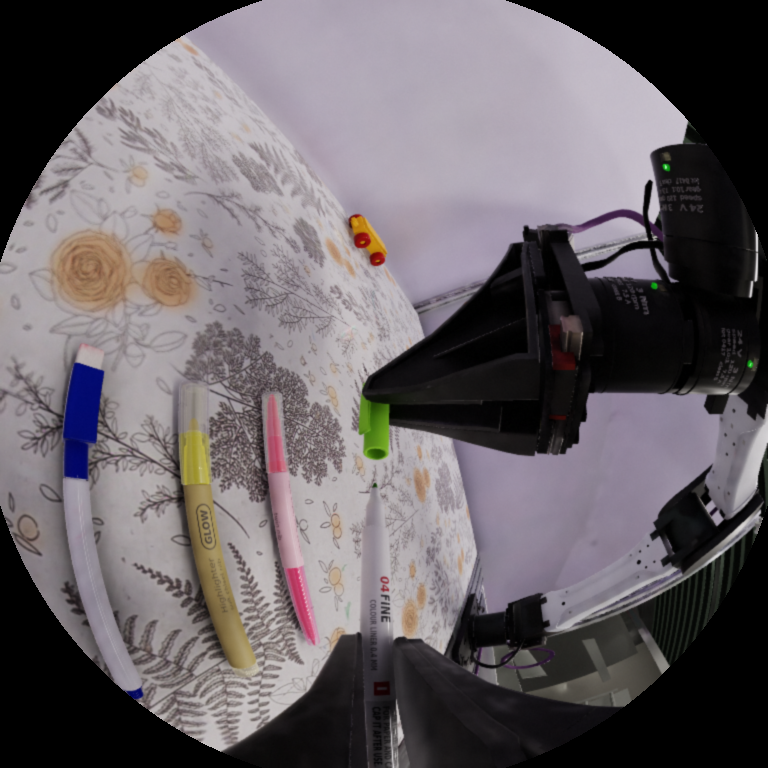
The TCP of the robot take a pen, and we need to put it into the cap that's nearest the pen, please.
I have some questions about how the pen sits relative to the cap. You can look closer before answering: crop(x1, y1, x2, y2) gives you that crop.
crop(330, 440, 460, 570)
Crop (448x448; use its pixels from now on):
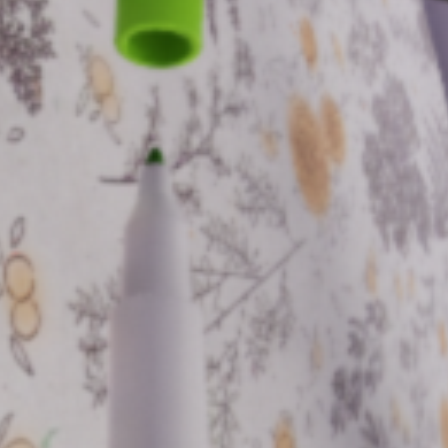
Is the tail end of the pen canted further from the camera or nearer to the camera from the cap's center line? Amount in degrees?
Nearer, 12°
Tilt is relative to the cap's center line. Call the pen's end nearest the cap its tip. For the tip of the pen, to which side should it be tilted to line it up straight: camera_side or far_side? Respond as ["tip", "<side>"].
["tip", "camera_side"]
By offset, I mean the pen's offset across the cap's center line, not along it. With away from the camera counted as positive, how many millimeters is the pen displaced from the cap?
5.9 mm
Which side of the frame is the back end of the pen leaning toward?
Right
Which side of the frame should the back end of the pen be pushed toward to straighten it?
Left
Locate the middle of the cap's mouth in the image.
(158, 46)
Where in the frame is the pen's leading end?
(155, 147)
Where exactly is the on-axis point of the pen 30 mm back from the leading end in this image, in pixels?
(156, 366)
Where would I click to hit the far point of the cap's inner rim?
(157, 63)
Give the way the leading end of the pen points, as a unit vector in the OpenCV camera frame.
[-0.02, -0.54, 0.84]
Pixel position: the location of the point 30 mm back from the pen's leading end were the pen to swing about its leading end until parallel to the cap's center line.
(147, 382)
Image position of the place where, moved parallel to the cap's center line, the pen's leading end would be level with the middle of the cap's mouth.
(157, 69)
